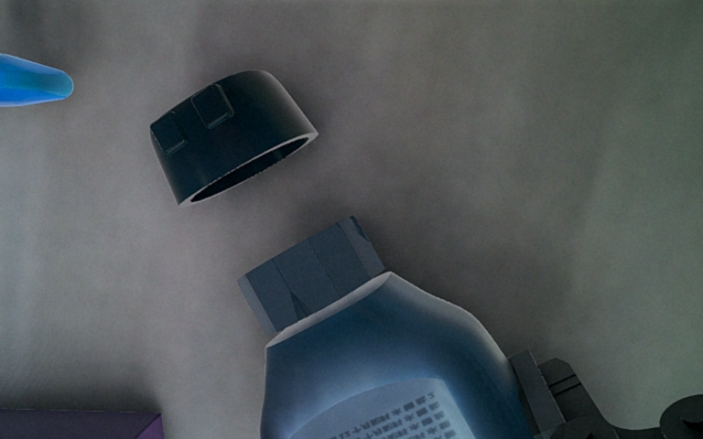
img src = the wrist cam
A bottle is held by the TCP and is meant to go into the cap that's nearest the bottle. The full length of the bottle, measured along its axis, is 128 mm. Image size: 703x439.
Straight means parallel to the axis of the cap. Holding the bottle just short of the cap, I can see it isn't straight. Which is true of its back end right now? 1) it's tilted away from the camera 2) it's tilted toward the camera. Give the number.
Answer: 2
